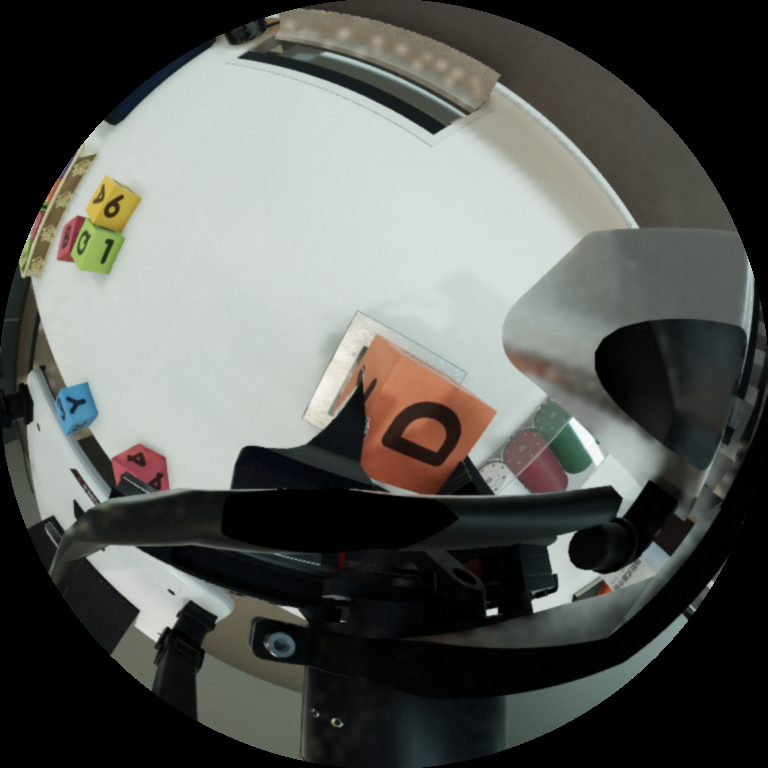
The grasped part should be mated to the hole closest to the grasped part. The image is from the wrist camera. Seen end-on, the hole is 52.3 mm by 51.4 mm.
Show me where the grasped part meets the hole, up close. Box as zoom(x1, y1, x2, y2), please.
zoom(250, 240, 490, 480)
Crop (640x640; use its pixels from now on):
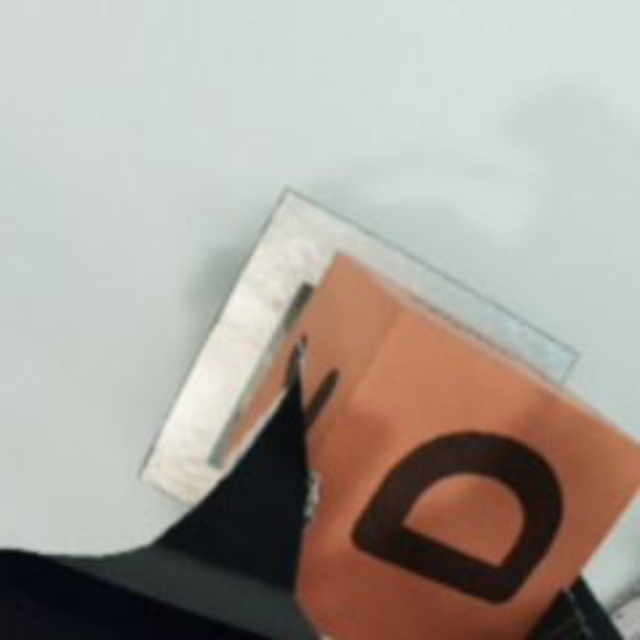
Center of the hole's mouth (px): (346, 425)
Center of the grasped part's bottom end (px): (380, 408)
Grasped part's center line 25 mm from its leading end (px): (411, 458)
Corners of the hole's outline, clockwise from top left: (302, 279), (491, 384), (387, 557), (205, 463)
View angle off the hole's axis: 14 degrees
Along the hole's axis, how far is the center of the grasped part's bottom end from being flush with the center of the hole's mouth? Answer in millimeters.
Unclear from nearly end-on: probably 7 to 26 mm. A look from the side would help.
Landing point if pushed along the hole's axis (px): (374, 388)
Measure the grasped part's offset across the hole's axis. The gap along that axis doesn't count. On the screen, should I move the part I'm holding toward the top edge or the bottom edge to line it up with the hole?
bottom
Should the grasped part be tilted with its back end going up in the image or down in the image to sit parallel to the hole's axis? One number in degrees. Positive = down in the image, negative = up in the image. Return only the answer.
-9
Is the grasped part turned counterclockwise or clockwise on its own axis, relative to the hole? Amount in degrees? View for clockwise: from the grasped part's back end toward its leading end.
1 degree clockwise
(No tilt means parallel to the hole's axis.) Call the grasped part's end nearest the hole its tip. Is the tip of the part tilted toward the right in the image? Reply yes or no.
no
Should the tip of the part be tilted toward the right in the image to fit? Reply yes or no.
yes
